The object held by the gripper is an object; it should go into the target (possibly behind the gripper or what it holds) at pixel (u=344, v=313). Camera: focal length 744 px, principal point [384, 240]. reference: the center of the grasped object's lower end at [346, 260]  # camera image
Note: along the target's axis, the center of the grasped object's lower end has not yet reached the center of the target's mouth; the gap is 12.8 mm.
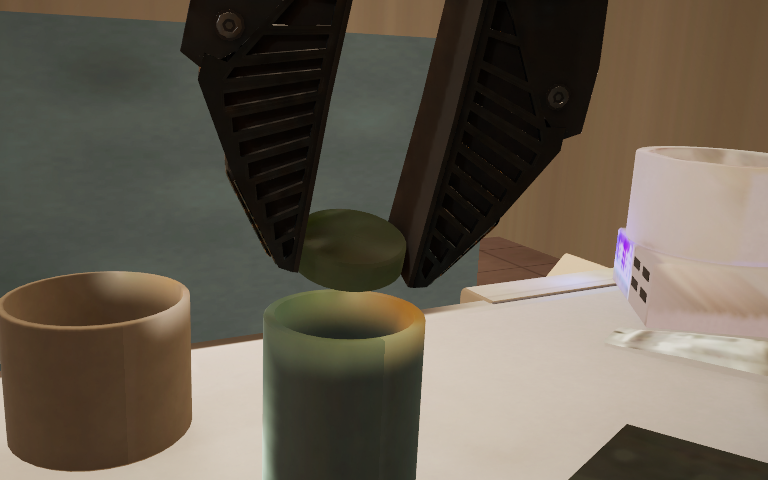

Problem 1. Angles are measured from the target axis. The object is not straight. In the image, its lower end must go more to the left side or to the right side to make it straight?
right

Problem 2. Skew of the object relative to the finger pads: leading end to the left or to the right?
right

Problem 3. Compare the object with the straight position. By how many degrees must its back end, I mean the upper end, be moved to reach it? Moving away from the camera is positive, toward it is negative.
+16°
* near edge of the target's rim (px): [344, 339]
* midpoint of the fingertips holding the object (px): [344, 253]
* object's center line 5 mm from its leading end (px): [349, 242]
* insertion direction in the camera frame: [-0.05, 0.97, 0.24]
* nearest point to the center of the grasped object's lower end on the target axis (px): [346, 261]
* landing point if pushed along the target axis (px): [344, 313]
